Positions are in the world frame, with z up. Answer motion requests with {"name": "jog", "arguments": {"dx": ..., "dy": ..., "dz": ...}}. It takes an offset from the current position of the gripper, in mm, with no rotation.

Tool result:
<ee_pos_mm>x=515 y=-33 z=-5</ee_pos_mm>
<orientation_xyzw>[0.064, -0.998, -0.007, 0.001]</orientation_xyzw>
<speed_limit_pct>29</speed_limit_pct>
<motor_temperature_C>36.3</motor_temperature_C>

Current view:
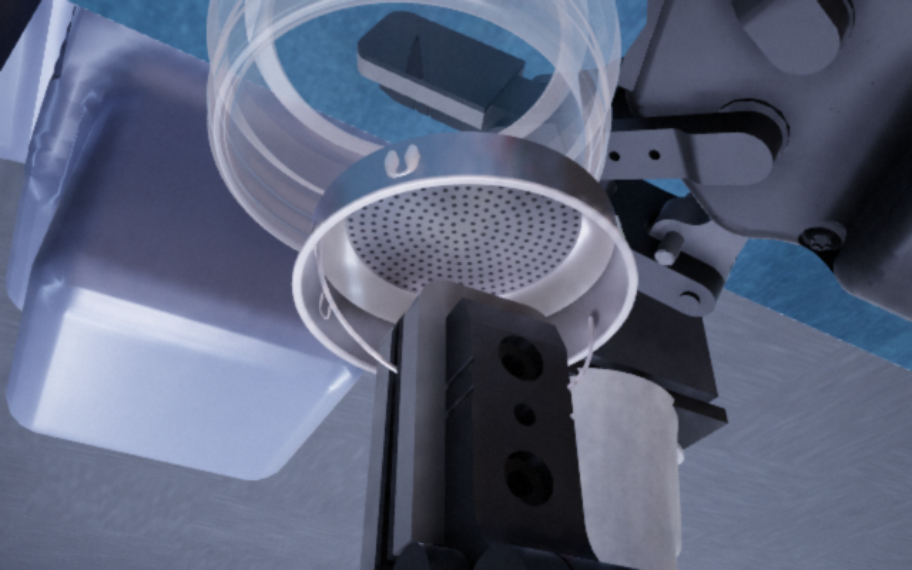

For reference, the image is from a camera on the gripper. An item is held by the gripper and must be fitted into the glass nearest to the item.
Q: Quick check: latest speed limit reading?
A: 29%
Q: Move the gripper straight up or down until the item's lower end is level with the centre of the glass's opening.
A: {"name": "jog", "arguments": {"dx": 0, "dy": 0, "dz": -6}}
